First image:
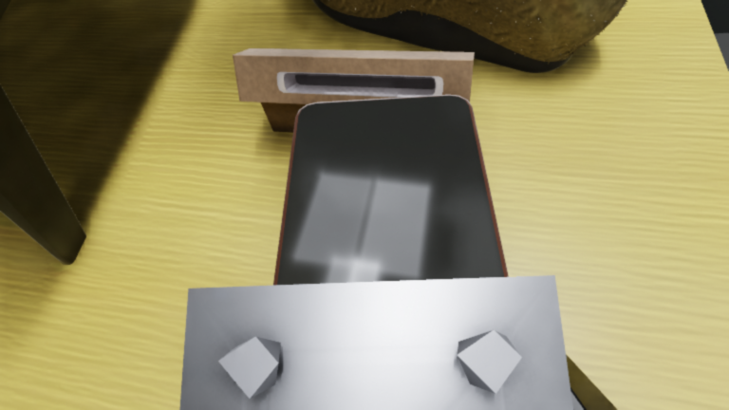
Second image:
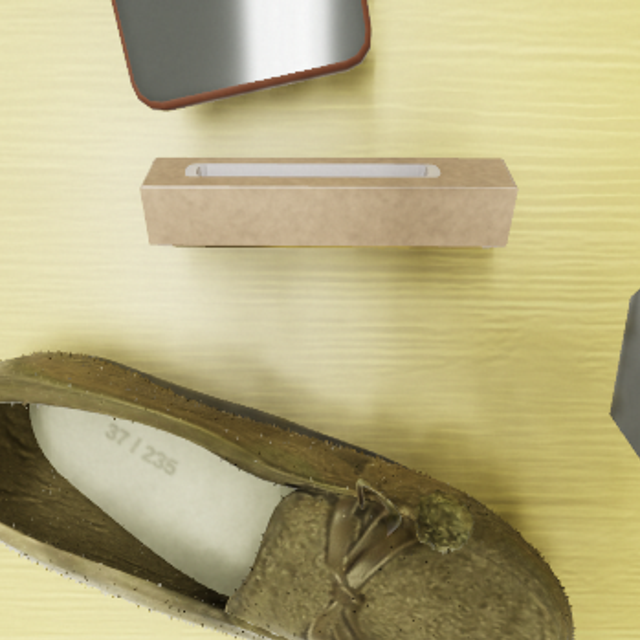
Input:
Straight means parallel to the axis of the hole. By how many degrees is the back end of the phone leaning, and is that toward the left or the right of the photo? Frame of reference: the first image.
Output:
12°, toward the right.

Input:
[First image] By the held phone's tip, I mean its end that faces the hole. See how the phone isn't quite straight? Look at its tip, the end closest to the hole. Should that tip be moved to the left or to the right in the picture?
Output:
Right

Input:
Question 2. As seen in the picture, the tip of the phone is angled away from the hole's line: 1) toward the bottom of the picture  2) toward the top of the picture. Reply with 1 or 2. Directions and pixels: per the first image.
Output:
2

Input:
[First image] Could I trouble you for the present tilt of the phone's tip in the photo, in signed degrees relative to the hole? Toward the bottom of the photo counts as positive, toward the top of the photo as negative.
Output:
-25°

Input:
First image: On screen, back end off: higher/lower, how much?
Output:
Lower, 25°

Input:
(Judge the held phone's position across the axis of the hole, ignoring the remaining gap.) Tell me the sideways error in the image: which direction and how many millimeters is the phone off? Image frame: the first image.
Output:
Right, 17.1 mm

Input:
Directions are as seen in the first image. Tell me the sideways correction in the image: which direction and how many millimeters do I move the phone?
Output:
Left, 17.1 mm

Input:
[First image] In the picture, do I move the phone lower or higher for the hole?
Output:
Move it higher in the picture.
